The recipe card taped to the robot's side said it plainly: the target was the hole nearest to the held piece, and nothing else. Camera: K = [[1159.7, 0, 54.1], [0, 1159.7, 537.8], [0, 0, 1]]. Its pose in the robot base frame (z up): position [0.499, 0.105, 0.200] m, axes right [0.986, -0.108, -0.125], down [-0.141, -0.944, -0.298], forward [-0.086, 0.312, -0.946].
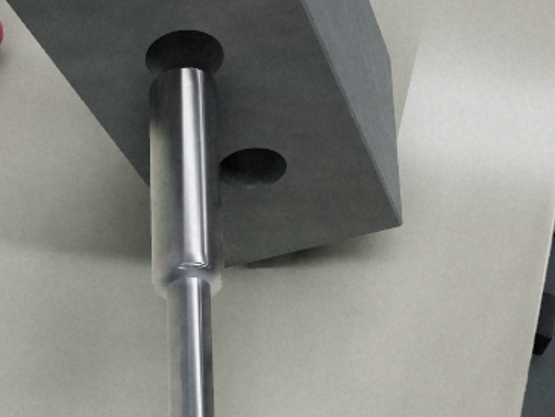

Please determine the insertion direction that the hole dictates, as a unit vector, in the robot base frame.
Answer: [0.13, 0.99, 0.00]
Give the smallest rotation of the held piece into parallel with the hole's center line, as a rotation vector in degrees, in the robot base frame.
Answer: [0, 0, -1]
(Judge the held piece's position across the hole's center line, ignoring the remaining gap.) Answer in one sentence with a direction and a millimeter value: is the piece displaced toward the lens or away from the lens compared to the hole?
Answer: It is displaced 6.4 mm away from the lens.
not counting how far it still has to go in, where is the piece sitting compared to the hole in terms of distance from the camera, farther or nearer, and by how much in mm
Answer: farther, 6.4 mm
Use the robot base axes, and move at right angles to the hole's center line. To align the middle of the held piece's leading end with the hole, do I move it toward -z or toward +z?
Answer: +z
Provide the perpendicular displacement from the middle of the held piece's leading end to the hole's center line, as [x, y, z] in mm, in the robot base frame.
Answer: [0.3, 0.0, 6.4]
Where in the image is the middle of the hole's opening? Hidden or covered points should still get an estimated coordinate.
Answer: [184, 57]
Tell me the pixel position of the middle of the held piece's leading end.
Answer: [183, 88]
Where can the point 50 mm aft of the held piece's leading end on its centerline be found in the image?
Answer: [191, 395]
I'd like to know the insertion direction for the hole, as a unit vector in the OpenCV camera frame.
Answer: [0.02, -0.95, 0.30]
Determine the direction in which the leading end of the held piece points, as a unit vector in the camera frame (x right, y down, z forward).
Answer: [0.01, -0.95, 0.30]
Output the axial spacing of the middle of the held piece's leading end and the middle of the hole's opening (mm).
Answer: 0.2 mm
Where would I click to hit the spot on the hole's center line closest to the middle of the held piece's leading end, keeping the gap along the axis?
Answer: [184, 59]
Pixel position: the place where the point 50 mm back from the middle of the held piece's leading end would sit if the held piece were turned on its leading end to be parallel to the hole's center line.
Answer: [186, 396]
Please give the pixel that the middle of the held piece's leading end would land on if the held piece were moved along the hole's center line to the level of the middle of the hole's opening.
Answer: [183, 87]
